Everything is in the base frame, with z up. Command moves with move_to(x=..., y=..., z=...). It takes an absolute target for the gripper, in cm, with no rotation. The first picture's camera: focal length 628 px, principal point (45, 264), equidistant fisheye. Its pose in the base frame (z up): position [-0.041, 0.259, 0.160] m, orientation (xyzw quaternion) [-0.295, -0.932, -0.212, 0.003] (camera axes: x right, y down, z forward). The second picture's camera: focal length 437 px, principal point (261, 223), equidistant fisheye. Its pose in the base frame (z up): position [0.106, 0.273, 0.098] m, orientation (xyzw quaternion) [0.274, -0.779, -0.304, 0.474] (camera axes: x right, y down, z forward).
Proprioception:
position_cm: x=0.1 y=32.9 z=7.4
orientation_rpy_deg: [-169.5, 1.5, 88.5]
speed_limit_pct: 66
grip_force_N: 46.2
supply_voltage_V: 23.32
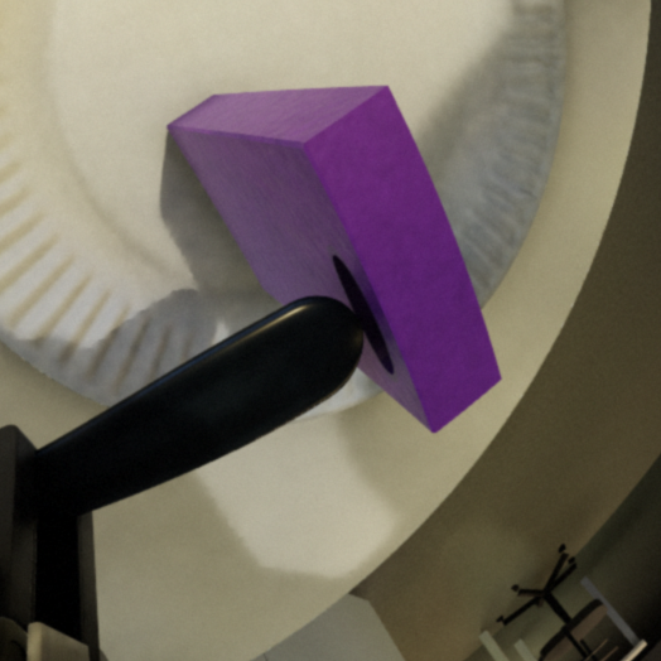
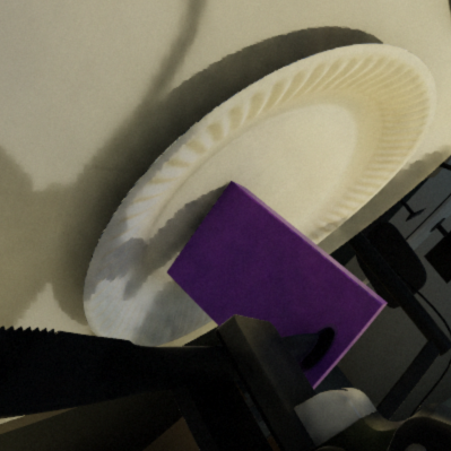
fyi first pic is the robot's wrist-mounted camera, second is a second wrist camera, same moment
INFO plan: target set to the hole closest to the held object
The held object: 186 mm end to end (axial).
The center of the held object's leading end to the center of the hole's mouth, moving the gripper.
move_to(x=0.0, y=32.8, z=7.5)
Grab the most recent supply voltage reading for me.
23.32 V
